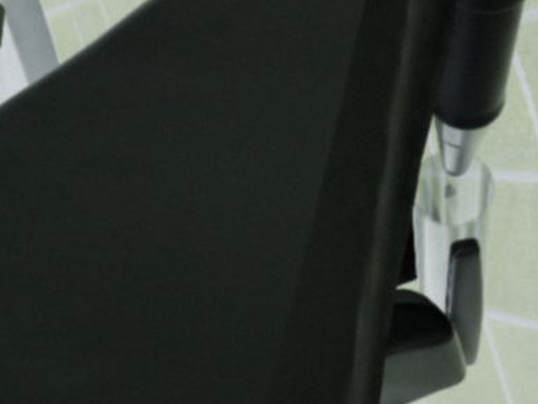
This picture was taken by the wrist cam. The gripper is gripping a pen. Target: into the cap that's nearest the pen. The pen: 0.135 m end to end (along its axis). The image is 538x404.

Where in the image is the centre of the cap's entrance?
(452, 187)

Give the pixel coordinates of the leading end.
(455, 165)

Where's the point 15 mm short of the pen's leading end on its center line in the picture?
(465, 97)

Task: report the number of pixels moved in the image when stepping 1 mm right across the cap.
8.5

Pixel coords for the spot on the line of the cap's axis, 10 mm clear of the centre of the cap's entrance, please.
(453, 147)

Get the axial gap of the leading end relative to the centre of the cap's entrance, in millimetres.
1

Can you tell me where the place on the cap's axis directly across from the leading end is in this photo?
(452, 181)

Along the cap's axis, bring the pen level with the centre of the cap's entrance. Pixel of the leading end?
(454, 171)

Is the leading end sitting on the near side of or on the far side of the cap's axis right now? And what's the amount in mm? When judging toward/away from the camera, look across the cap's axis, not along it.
2 mm to the far side

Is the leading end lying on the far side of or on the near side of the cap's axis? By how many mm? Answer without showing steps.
2 mm to the far side

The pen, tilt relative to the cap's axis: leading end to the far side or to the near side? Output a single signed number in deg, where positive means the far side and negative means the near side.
-1

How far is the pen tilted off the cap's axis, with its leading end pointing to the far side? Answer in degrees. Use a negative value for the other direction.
-1

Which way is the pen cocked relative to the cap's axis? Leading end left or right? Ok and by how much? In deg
4 degrees left

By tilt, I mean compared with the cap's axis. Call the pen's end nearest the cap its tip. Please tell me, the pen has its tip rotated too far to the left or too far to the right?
Too far to the left.

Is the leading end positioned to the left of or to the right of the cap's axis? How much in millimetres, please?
0 mm
